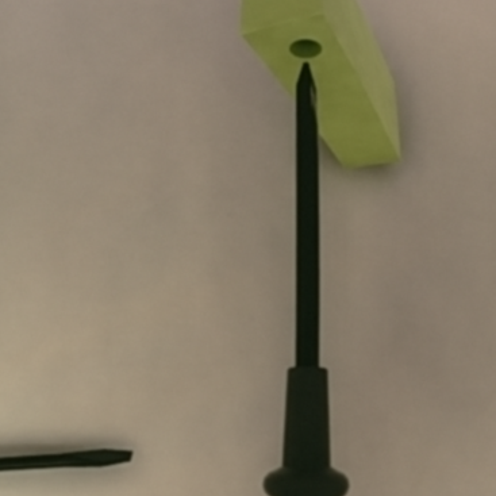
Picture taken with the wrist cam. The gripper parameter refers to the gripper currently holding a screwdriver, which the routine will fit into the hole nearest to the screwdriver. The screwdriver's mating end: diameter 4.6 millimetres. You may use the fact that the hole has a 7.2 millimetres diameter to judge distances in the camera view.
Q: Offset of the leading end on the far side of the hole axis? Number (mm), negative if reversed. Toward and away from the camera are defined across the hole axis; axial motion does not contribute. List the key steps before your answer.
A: Leading end at [306, 63], hole at [305, 48]
Gap along the axis ≈ 5.9 mm
Pushed straight in, it lands at [305, 43]
Its miss has a component of 5.2 px toward the camera
Scale that way ≈ 2.76 px/mm
Offset = 5.2 / 2.76 = 1.9 mm
Final answer: -1.9
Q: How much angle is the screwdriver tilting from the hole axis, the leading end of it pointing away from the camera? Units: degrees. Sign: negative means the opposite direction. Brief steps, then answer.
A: If it were straight, the screwdriver would be seen about 51° from end-on
It's seen about 54° from end-on
Its rear end leans 54 - 51 = 3° away from the camera, so its leading end points toward the camera
Final answer: -3
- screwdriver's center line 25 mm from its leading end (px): [307, 163]
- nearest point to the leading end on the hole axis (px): [306, 68]
